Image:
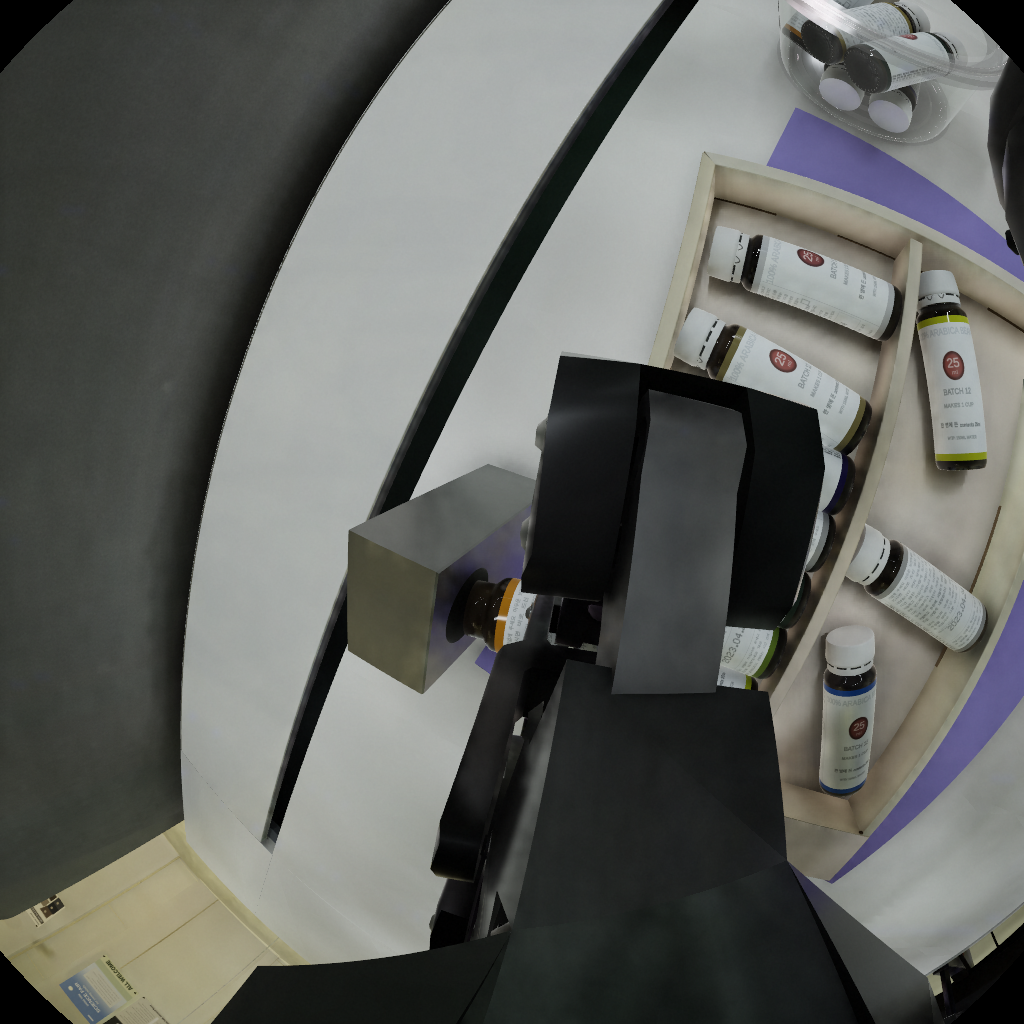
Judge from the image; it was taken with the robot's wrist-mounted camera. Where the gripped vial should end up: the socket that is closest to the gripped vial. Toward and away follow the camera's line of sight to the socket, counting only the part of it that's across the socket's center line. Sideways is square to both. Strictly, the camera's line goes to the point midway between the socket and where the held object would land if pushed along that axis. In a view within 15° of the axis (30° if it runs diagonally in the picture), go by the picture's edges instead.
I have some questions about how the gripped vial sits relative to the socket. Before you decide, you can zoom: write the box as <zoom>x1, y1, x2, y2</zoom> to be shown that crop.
<zoom>420, 490, 590, 660</zoom>
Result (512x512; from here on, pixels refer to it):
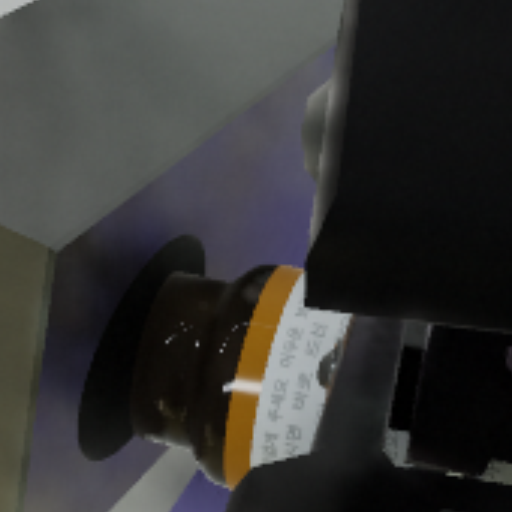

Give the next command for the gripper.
Tilt the gripped vial's tail end 11° down in the image and 3° towards the camera, pivoting on its leading end. Shift the gripped vial 2.6 mm away from the camera. Then slide it straight in.

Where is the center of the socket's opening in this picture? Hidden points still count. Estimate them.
(144, 349)

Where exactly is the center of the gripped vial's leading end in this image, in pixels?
(161, 354)

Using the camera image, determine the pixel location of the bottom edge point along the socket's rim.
(92, 461)

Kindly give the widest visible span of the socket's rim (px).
247 px

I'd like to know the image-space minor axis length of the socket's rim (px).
81 px

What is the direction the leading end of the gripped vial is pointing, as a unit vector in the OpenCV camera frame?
[-0.96, -0.17, 0.22]

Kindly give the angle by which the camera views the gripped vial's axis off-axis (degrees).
75°

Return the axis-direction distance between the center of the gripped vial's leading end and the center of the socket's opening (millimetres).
2.8 mm

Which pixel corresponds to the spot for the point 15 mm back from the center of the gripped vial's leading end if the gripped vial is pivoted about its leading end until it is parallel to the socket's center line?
(287, 412)

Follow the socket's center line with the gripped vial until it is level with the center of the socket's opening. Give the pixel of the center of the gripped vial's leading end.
(138, 344)
